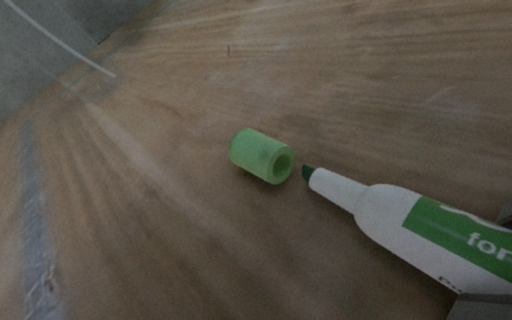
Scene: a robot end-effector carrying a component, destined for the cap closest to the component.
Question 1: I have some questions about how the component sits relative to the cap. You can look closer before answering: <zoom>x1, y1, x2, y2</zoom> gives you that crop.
<zoom>230, 120, 380, 270</zoom>
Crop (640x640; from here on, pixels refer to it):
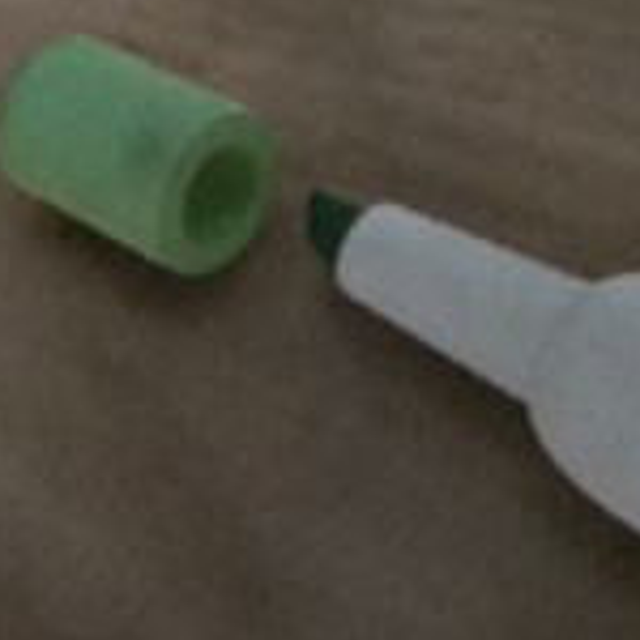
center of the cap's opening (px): [220, 194]
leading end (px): [306, 204]
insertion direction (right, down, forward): [-0.66, -0.35, 0.67]
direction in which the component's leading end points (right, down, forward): [-0.63, -0.36, 0.69]
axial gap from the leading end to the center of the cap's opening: 7 mm
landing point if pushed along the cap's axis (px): [247, 176]

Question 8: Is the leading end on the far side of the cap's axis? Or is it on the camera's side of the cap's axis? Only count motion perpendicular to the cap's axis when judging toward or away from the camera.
far side

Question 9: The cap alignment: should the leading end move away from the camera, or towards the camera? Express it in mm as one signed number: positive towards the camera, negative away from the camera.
2

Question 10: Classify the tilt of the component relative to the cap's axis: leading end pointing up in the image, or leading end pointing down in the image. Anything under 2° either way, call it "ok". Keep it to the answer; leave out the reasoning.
ok
